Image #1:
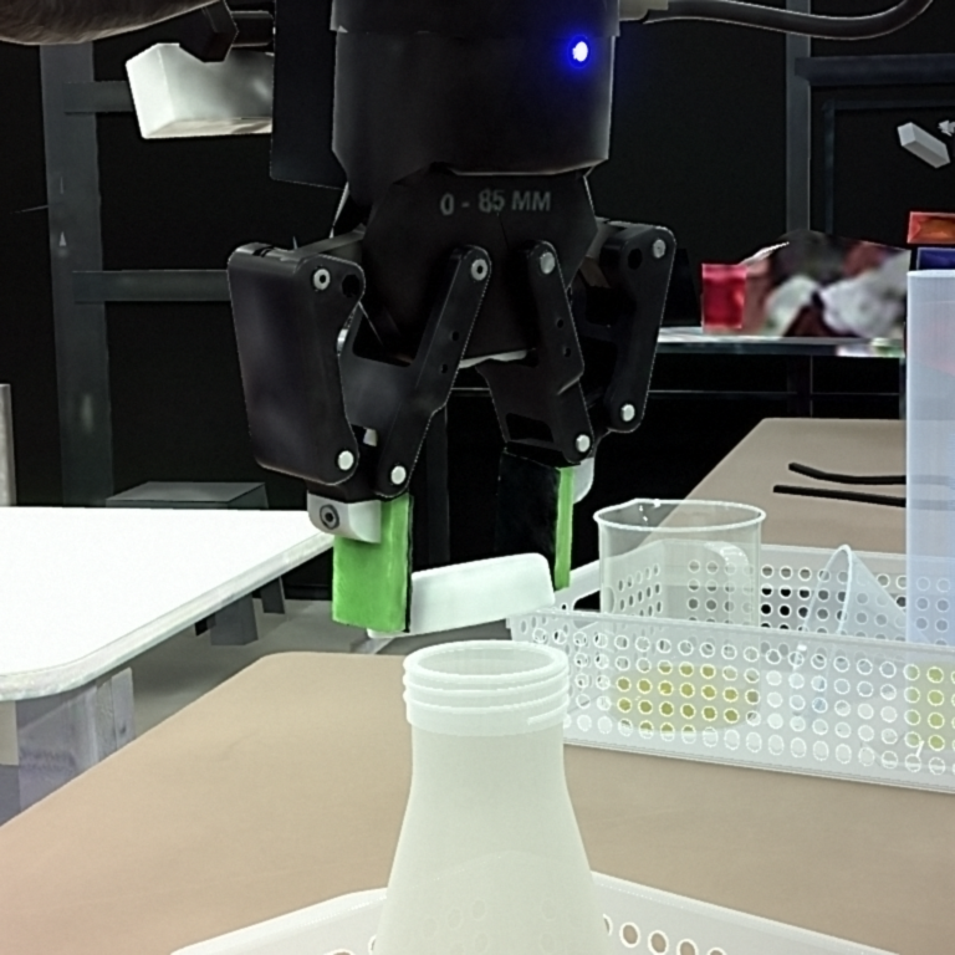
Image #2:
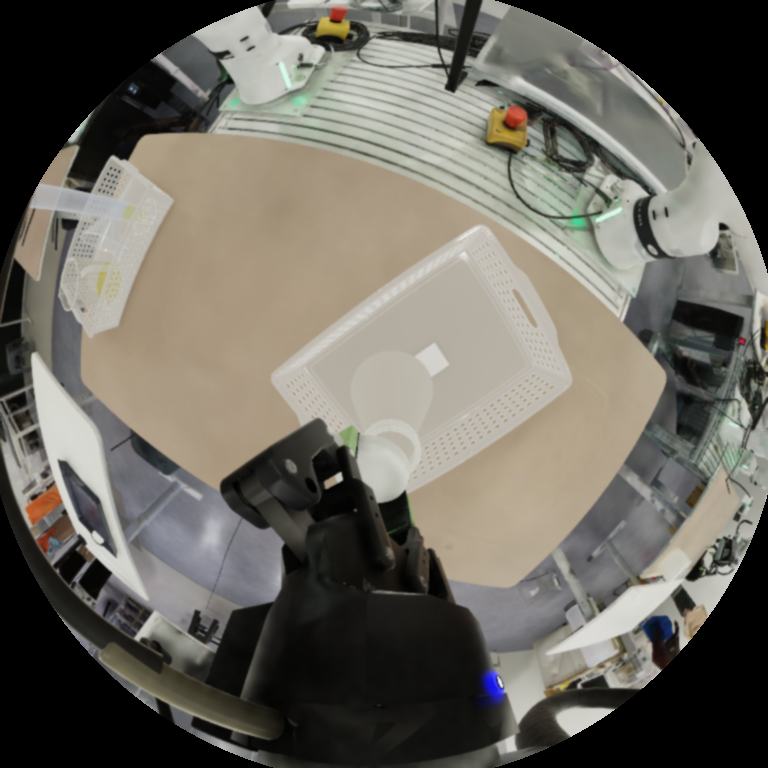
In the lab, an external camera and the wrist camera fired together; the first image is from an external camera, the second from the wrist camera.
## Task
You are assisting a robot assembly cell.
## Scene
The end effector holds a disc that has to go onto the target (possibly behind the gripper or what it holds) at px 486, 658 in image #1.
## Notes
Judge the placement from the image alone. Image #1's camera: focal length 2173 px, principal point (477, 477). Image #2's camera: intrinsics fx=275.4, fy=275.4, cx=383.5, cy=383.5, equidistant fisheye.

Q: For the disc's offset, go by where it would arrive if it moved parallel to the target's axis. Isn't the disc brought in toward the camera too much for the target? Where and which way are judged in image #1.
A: No
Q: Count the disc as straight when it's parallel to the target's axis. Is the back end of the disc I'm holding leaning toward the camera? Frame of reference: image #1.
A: No.
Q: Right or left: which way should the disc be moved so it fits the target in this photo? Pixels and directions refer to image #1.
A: right
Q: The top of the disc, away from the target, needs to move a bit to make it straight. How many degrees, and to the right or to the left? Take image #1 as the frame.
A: 9° to the right
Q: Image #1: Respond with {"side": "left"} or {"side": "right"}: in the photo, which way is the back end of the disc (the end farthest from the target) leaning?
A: {"side": "left"}
